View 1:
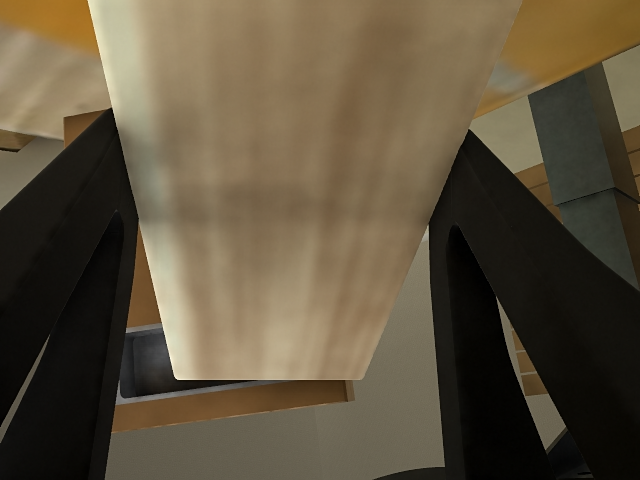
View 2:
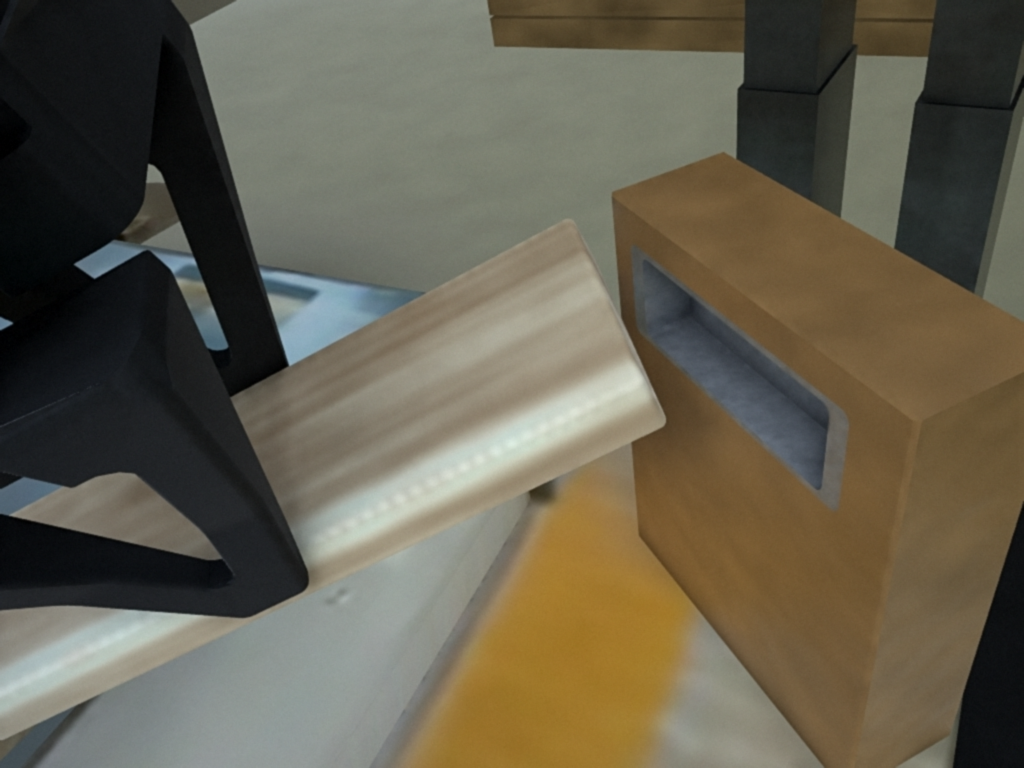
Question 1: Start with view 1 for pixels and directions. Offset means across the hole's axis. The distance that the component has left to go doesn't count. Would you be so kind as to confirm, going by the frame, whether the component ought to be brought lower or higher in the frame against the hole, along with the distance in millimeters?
Higher, 1.4 mm
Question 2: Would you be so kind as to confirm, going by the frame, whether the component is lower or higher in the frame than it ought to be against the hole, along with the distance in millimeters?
Lower, 1.4 mm
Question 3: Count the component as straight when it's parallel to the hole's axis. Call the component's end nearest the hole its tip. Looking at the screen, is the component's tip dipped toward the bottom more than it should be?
Yes
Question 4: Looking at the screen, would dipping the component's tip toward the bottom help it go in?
No
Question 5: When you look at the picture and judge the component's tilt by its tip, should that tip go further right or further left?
The tip should go further right.
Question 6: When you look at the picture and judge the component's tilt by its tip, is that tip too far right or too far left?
The tip is too far left.
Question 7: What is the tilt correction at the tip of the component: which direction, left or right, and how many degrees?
Right, 13.0°
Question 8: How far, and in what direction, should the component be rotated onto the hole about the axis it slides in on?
4.6 degrees counterclockwise
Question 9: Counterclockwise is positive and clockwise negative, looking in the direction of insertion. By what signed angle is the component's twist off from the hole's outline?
-4.6°
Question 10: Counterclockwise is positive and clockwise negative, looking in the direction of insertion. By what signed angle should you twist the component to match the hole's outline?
+4.6°
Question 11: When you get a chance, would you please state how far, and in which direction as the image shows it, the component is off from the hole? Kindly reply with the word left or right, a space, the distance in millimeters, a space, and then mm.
right 20.0 mm
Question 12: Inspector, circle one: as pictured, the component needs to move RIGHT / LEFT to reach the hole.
Left
